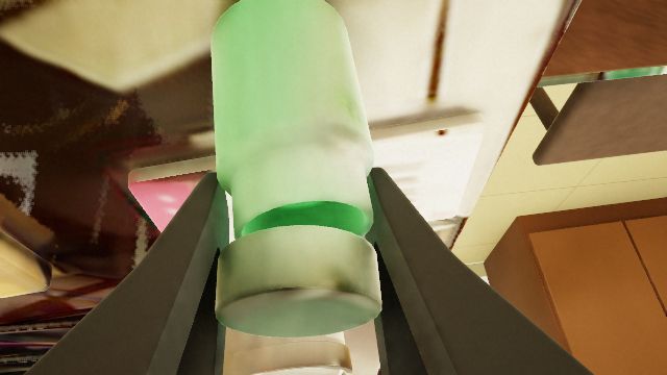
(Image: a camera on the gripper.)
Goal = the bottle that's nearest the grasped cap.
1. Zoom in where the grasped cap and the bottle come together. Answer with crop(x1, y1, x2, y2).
crop(150, 130, 380, 360)
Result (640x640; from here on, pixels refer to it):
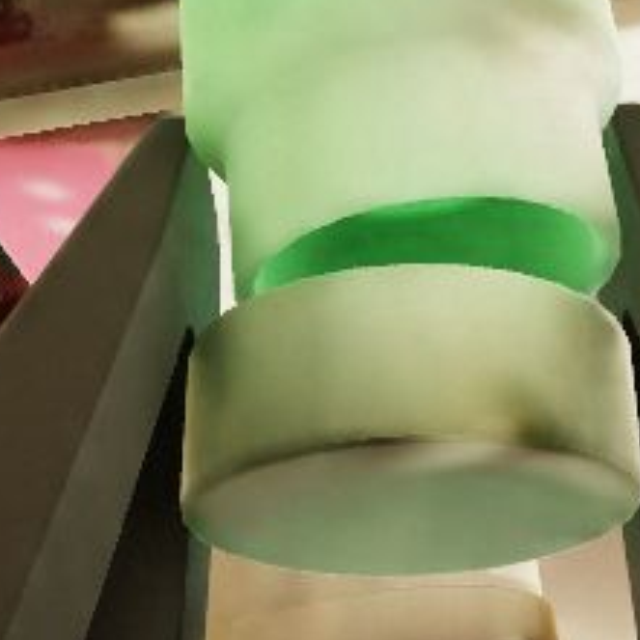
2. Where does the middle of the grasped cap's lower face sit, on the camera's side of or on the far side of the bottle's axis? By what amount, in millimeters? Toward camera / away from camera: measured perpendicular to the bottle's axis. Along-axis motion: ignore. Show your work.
Leading end at [411, 358], bottle at [431, 283]
Gap along the axis ≈ 1.7 mm
Pushed straight on, it lands at [408, 334]
Its miss has a component of 47.5 px away from the camera
Scale that way ≈ 6.15 px/mm
Offset = 47.5 / 6.15 = 7.7 mm
Answer: 7.7 mm to the far side
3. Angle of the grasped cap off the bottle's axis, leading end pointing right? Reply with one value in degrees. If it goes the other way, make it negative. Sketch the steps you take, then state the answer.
Leading end at [411, 358]
10 mm back along its center line: [415, 503]
If it were straight, that would be at [428, 502]
The difference has a component of 13.5 px left
At about 15.62 px/mm, that's 13.5 / 15.62 = 0.9 mm
Its tail end leans asin(0.9 / 10) = 5° that way, so its leading end points right
Answer: 5
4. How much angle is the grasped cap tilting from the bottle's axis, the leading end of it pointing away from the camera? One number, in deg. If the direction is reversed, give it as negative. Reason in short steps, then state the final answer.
If it were straight, the grasped cap would be seen about 68° from end-on
It's seen about 67° from end-on
Its tail end leans 68 - 67 = 1° towards the camera, so its leading end points away from the camera
Answer: 1
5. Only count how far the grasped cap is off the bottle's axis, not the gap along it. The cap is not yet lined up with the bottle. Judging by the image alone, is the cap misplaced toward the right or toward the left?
Toward the left
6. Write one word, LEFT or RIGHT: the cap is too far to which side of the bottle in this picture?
LEFT
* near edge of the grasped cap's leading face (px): [397, 260]
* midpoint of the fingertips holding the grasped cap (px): [405, 164]
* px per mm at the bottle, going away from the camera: 6.6
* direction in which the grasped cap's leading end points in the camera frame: [-0.06, -0.86, 0.51]
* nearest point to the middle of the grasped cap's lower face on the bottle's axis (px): [434, 308]
